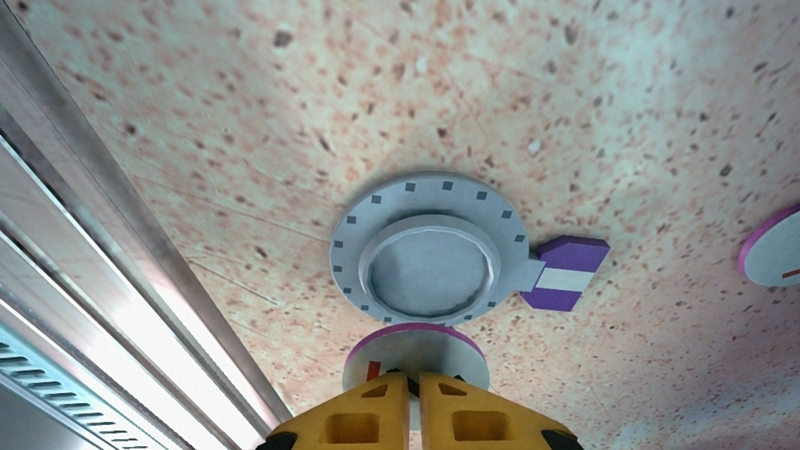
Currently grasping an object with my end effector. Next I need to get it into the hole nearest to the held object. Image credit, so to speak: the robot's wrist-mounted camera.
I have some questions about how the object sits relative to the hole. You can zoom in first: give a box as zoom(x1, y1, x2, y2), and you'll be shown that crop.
zoom(240, 160, 530, 450)
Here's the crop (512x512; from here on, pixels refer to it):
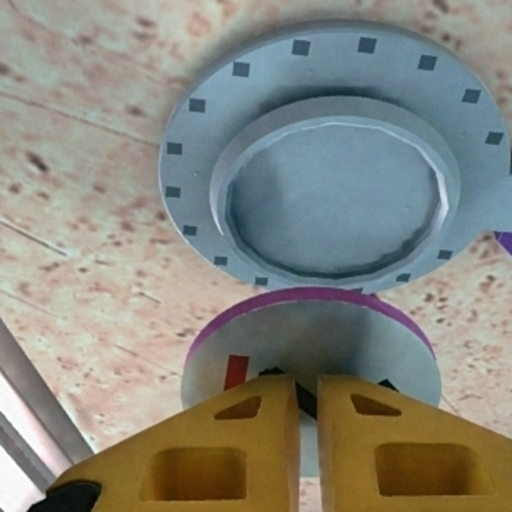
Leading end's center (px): [309, 380]
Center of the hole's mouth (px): [335, 212]
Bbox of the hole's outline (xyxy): [228, 126, 445, 283]
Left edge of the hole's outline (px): [227, 219]
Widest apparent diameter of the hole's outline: 217 px
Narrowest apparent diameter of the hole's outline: 156 px
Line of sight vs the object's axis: 51°
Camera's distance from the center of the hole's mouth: 11.6 cm

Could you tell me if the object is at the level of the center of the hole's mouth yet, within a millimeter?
No
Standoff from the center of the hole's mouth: 31 mm
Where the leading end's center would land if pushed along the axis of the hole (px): [304, 236]

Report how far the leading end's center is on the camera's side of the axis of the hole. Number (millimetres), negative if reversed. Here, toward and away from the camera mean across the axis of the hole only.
-6

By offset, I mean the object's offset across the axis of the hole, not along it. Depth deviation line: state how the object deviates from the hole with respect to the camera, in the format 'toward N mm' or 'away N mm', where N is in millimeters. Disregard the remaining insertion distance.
away 6 mm

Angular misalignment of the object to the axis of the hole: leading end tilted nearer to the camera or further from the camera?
Further

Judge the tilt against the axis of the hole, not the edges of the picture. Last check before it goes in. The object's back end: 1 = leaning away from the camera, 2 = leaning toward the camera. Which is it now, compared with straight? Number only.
2
